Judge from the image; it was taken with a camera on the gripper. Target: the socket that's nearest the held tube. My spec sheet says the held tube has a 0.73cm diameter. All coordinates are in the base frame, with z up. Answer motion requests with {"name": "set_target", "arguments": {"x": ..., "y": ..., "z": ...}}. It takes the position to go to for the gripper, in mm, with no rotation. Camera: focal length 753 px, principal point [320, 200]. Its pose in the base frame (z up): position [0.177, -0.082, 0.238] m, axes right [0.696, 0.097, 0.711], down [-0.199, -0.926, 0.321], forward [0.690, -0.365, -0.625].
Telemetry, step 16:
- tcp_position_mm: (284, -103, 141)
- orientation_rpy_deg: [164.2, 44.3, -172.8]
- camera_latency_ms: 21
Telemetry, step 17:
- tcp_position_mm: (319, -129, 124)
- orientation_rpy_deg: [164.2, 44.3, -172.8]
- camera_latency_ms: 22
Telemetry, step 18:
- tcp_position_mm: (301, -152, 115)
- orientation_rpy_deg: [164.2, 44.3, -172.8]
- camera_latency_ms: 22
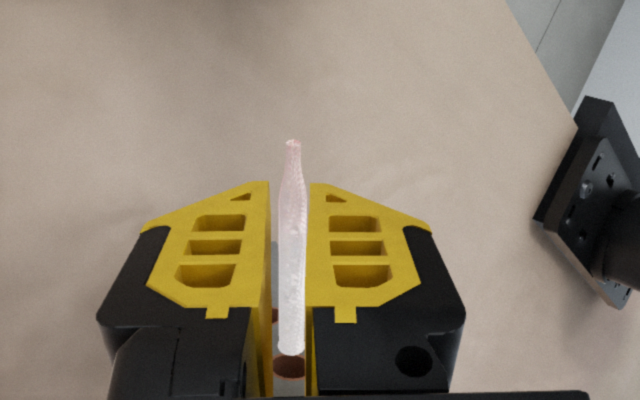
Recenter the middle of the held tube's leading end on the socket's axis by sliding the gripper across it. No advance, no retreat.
{"name": "set_target", "arguments": {"x": 300, "y": -152, "z": 117}}
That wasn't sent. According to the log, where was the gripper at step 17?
(319, -129, 124)
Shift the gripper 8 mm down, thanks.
{"name": "set_target", "arguments": {"x": 301, "y": -152, "z": 107}}
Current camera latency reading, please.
22 ms
